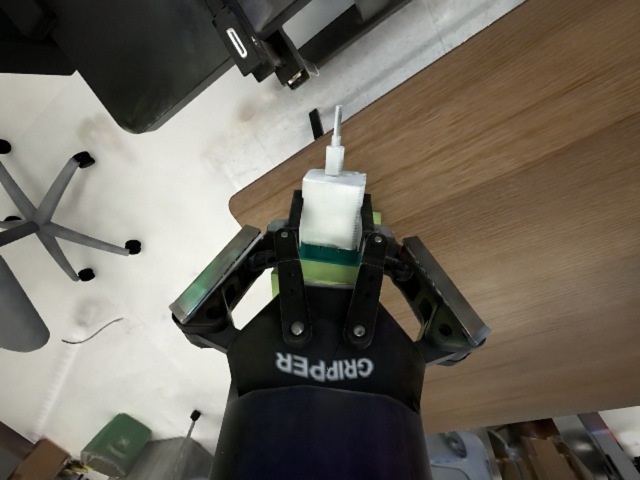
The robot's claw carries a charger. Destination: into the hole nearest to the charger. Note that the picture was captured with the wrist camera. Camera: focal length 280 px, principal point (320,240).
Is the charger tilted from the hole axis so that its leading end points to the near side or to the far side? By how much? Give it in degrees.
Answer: Far side, 5.3°
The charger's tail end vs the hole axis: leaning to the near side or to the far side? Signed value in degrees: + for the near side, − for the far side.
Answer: 5.3
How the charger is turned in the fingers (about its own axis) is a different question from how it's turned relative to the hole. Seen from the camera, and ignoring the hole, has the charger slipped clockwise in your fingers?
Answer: Yes
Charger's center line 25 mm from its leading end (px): (331,219)
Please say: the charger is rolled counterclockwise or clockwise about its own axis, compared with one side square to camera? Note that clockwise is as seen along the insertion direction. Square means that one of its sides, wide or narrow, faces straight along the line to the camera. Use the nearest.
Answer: Clockwise
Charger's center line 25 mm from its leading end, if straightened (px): (330,218)
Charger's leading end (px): (329,248)
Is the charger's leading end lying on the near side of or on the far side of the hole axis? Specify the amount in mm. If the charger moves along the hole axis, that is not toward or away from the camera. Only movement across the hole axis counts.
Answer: Far side, 2.5 mm
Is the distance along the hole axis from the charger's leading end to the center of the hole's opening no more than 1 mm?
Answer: Yes
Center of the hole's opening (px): (329,251)
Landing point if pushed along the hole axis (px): (329,249)
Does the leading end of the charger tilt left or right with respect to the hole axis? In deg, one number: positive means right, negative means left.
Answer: -1.5
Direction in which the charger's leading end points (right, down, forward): [-0.04, 0.83, 0.56]
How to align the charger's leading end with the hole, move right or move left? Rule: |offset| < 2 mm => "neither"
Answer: neither
